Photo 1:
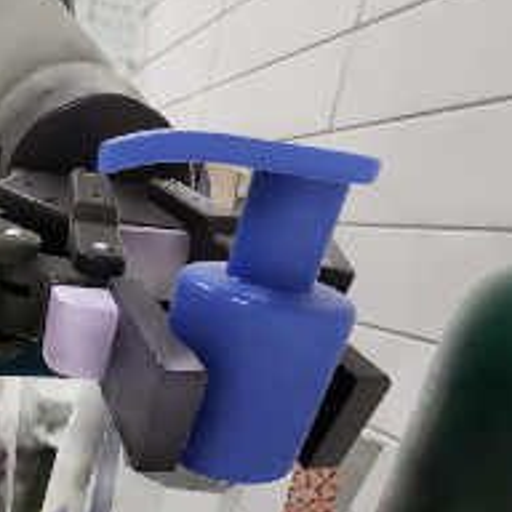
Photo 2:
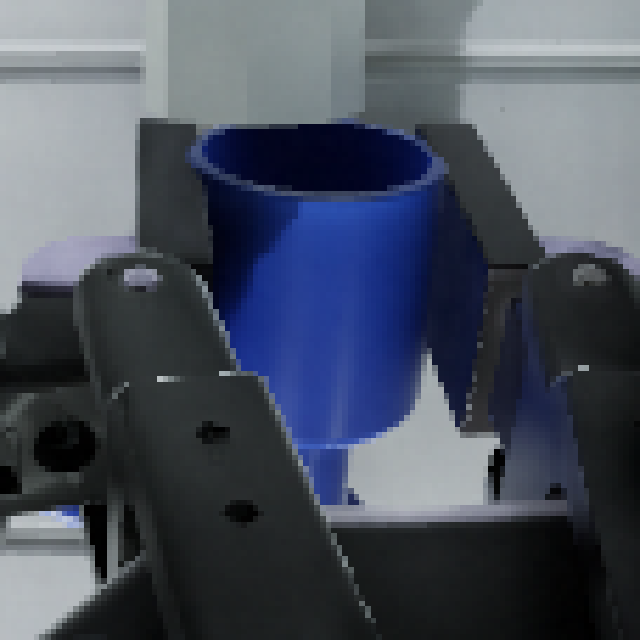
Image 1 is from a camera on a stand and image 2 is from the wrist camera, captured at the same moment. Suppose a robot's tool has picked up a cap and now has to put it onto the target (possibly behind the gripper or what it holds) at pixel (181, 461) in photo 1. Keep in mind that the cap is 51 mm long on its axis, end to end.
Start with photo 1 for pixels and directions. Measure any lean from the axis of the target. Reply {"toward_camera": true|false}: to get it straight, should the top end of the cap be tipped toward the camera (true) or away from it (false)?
{"toward_camera": false}
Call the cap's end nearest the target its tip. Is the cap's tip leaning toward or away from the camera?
It's leaning away from the camera.
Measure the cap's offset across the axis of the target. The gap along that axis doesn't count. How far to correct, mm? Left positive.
5.6 mm
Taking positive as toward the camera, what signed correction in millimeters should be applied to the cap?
+4.9 mm
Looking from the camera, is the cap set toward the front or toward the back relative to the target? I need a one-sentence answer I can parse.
It is set toward the back.
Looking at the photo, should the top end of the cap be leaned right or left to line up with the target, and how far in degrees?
Left, 4°
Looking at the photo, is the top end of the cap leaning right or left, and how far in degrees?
Right, 4°
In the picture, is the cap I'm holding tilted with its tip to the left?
Yes
